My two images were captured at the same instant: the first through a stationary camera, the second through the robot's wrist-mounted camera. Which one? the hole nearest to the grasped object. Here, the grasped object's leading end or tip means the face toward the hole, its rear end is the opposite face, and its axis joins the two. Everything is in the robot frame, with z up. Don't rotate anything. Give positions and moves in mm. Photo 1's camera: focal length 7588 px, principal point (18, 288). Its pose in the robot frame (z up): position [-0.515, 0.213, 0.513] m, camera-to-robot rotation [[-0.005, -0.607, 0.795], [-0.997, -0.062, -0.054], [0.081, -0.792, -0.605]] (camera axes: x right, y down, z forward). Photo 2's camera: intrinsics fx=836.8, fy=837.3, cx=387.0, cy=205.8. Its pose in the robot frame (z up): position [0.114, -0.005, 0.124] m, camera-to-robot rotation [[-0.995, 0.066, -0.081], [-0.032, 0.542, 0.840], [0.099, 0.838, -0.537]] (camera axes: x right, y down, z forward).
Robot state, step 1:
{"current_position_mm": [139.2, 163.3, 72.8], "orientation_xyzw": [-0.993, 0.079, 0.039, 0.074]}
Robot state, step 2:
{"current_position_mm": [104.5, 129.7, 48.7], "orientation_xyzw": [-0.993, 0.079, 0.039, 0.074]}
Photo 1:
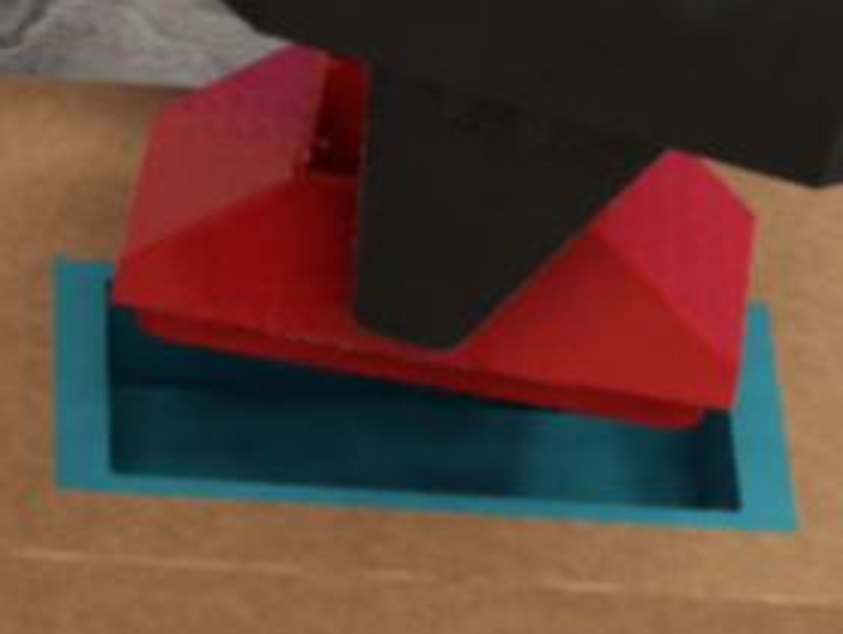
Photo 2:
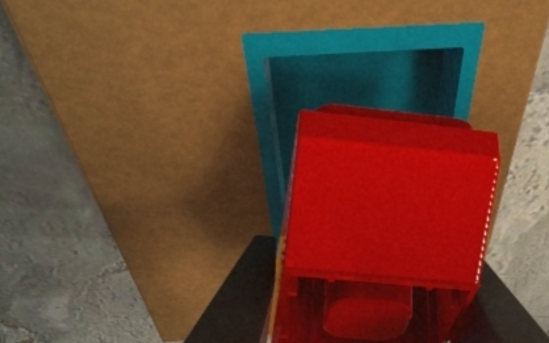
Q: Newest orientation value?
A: [-0.993, 0.079, 0.039, 0.074]
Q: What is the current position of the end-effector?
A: [104.5, 129.7, 48.7]
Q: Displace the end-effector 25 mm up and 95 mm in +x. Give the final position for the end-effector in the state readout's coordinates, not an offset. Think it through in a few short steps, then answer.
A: Now at [104.5, 129.7, 48.7]
Move by [95.0, 0.0, 25.0]
x: 104.5 + 95.0 = 199.5
y: 129.7 + 0.0 = 129.7
z: 48.7 + 25.0 = 73.7
Final answer: [199.5, 129.7, 73.7]
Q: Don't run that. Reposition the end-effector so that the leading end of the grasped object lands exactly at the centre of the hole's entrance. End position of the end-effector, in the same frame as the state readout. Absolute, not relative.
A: [104.6, 129.4, 39.0]
